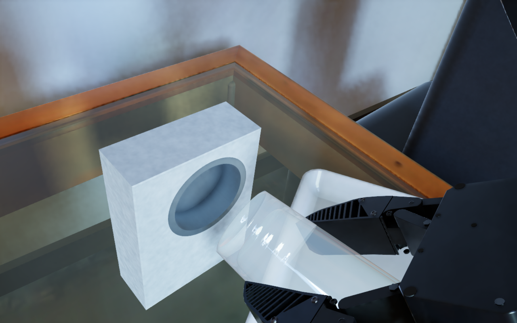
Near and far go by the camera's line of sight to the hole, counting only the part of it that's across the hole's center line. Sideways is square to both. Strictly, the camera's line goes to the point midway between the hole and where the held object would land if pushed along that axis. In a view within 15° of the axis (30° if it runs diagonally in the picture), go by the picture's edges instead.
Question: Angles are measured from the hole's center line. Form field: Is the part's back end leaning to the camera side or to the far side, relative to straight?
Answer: The back end leans 16.5° to the far side.

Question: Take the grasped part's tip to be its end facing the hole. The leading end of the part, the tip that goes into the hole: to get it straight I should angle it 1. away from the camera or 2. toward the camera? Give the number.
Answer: 1

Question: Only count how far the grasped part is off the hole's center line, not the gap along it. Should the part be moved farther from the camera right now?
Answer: No

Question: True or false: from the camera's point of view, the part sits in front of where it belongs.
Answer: False

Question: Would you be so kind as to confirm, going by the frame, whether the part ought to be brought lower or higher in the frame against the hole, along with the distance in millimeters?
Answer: Lower, 3 mm

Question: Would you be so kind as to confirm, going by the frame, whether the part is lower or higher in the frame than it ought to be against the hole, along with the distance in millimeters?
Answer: Higher, 3 mm

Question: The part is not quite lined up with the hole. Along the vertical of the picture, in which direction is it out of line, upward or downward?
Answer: Upward
